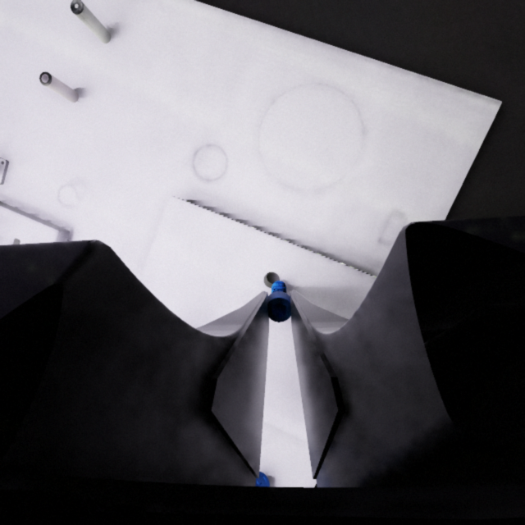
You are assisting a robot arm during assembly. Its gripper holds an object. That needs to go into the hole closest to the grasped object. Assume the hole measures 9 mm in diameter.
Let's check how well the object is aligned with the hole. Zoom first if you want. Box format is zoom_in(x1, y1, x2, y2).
zoom_in(250, 240, 350, 340)
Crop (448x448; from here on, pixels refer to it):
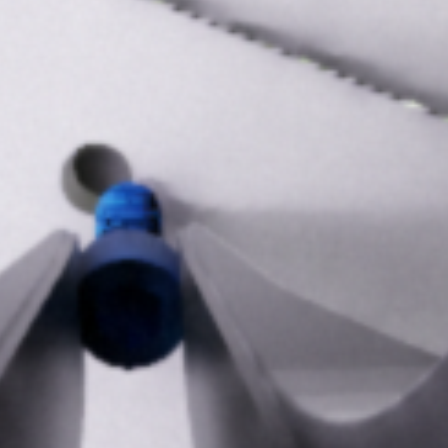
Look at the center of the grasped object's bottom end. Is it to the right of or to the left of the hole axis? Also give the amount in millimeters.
Right, 4.2 mm
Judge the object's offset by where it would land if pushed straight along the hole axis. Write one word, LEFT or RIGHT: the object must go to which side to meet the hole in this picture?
LEFT
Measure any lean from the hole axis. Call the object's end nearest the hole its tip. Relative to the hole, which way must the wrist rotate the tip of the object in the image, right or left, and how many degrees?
Right, 3 degrees
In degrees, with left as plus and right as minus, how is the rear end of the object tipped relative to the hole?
-3°
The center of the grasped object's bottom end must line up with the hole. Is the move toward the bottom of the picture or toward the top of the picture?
Up
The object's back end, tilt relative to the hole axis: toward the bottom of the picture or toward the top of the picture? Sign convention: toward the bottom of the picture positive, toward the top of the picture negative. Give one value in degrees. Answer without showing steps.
+12
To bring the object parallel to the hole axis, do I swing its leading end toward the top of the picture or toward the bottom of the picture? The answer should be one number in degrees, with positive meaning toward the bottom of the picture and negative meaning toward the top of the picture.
+12
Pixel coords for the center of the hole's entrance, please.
(97, 179)
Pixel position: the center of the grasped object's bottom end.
(128, 210)
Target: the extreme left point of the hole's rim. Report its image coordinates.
(61, 178)
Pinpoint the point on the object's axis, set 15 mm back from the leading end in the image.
(128, 260)
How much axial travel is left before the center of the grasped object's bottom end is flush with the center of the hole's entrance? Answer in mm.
Unclear when looking along the axis: probably 0 to 4 mm. A look from the side would settle it.
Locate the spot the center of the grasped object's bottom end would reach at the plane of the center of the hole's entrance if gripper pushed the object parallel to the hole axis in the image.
(129, 208)
